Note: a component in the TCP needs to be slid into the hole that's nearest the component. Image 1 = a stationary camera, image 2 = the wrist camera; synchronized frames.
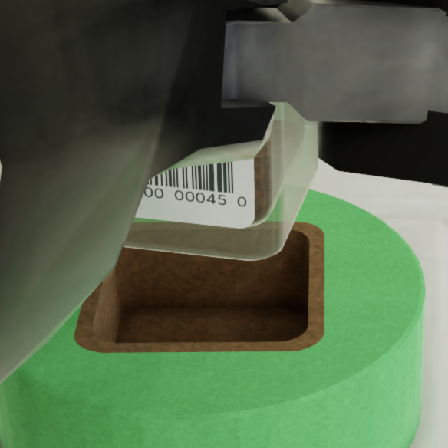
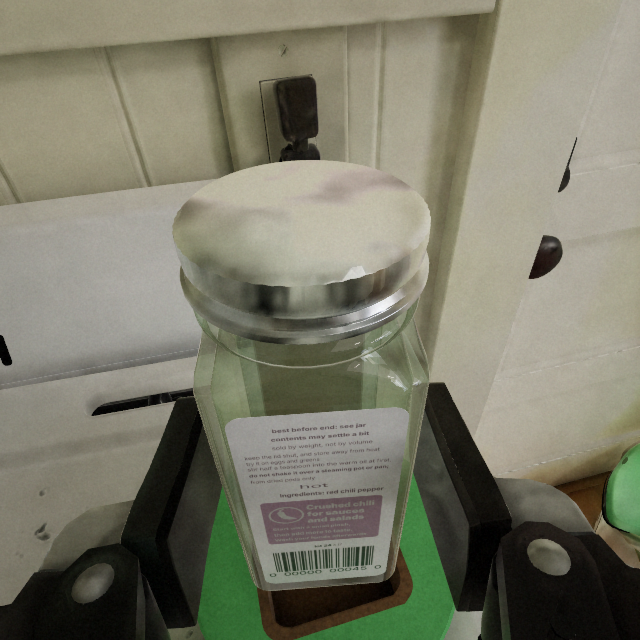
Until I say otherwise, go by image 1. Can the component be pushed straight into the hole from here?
Not yet. Roll the component 11° counterclockwise, as seen from its back end. Then push it straight in.
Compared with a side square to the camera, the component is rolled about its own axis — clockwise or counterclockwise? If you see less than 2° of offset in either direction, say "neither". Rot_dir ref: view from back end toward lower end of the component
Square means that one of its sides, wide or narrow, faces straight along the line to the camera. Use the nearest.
clockwise
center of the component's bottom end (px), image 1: [199, 206]
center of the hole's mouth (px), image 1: [205, 282]
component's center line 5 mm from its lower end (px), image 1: [198, 184]
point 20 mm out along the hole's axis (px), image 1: [200, 196]
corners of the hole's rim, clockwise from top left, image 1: [114, 229], [309, 228], [307, 341], [88, 343]
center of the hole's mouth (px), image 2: [323, 542]
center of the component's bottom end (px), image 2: [320, 518]
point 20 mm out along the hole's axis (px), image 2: [321, 515]
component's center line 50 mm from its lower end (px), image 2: [314, 418]
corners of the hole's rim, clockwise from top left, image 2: [252, 501], [362, 471], [406, 590], [274, 632]
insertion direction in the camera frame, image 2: [0.04, 0.74, 0.67]
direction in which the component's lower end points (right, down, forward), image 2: [0.03, 0.76, 0.65]
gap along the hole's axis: 17.7 mm
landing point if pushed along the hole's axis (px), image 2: [322, 542]
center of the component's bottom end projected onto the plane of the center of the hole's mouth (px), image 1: [204, 282]
